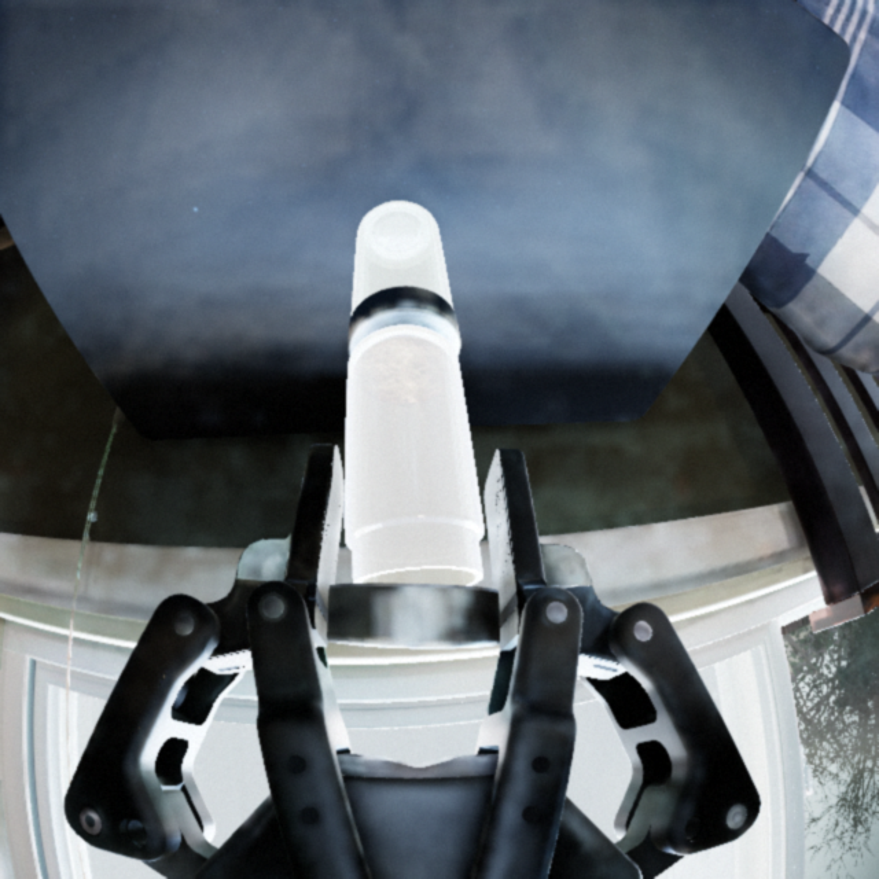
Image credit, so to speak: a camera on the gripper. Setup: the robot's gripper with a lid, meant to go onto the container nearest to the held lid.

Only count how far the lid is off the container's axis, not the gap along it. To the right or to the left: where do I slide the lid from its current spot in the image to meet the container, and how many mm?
To the right, 1.7 mm
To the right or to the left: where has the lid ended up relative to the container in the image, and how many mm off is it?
To the left, 1.7 mm
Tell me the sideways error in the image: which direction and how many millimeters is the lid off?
Left, 1.7 mm
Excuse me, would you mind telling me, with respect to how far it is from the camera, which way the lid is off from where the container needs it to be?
Too near the camera
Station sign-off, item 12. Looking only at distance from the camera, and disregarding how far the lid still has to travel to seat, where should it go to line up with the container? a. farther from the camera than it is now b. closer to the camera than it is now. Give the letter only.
a
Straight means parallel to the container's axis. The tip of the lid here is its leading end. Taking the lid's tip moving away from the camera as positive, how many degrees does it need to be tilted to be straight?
7°
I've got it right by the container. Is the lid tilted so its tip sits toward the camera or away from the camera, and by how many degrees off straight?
Tip toward the camera, 7°
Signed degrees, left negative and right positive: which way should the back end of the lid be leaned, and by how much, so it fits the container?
+5°
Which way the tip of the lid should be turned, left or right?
It should be turned to the left.
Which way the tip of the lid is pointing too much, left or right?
It points too much to the right.
